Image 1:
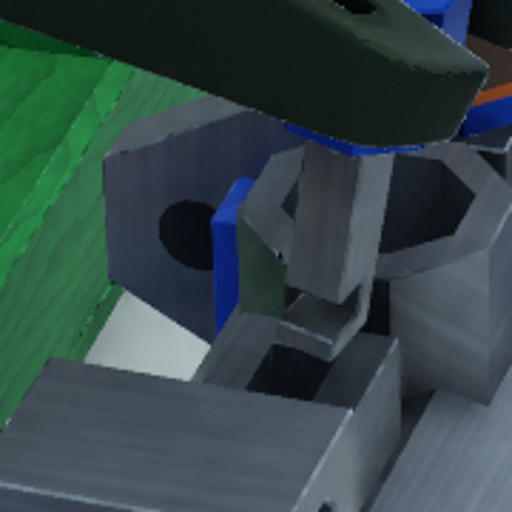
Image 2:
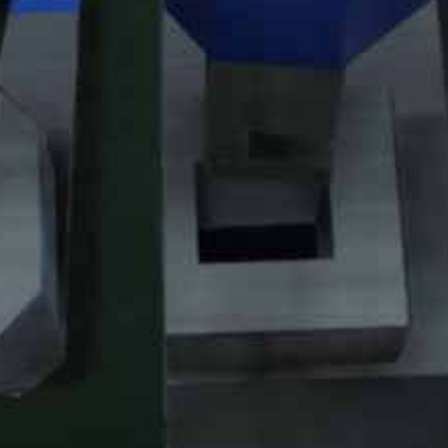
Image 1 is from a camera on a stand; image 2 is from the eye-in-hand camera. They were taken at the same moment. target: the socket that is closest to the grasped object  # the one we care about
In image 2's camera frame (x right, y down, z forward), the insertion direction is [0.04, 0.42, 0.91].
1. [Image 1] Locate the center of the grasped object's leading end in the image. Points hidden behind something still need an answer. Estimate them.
(320, 331)
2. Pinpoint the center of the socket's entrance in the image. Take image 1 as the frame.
(290, 373)
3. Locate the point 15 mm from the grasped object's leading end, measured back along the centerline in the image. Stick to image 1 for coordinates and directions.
(341, 204)
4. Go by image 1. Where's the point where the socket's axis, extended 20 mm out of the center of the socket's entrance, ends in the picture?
(285, 196)
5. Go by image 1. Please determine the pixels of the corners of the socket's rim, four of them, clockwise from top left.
(272, 343), (339, 354), (310, 405), (242, 393)
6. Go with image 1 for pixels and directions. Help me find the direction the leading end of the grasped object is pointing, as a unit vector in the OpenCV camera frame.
[-0.13, 0.80, 0.59]
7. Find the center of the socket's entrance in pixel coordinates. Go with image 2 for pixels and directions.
(263, 209)
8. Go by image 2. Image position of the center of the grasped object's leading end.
(269, 136)
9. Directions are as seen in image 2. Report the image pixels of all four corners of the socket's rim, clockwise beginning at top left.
(192, 160), (327, 154), (335, 259), (198, 264)
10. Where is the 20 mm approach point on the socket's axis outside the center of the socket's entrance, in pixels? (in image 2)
(271, 128)
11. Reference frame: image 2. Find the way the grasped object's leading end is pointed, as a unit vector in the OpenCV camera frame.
[0.03, 0.56, 0.83]
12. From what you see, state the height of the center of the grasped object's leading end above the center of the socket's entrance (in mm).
6
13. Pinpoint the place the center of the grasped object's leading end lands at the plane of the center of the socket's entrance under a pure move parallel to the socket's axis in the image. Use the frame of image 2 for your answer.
(267, 159)
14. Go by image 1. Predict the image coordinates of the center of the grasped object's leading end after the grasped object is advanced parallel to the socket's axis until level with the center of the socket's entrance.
(321, 382)
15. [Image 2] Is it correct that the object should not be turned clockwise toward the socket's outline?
Yes
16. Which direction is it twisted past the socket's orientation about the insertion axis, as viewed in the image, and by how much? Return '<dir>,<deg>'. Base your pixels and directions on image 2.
clockwise,7.7
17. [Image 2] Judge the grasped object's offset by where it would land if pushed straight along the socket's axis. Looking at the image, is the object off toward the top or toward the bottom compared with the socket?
It's off toward the top of the image.
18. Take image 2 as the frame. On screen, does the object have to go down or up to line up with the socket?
Down
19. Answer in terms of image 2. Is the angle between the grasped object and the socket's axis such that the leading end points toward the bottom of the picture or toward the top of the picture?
Down
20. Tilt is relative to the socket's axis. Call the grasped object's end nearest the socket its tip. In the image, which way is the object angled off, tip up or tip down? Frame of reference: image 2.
Tip down
